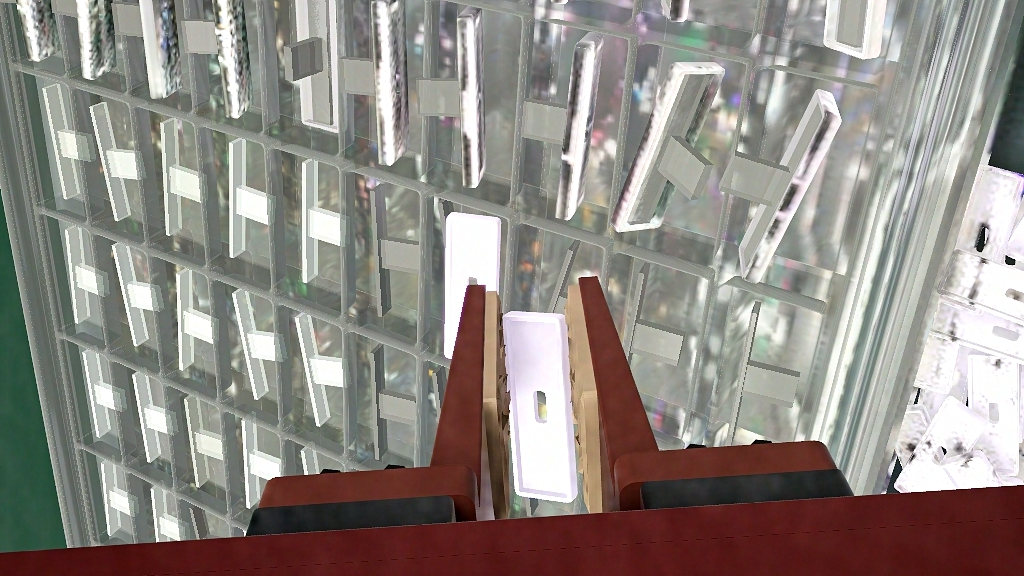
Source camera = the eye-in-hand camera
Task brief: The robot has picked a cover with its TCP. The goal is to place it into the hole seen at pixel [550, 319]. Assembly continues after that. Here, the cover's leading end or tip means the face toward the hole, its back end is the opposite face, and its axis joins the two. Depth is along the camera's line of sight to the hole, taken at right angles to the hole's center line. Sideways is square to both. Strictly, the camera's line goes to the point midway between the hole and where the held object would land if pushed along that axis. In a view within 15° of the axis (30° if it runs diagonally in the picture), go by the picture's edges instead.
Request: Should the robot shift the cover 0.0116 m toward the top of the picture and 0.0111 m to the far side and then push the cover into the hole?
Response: Not yet. Swing the cover's back end 4° toward the bottom of the picture and 10° to the far side, pivoting on its leading end. Turn it 14° clockwise, as seen from its back end. Then make that move, and guide it straight in.
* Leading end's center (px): (543, 404)
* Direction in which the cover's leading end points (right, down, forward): [0.44, -0.24, 0.86]
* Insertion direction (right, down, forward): [0.50, -0.39, 0.78]
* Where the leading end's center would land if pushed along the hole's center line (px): (617, 330)
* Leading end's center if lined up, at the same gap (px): (471, 388)
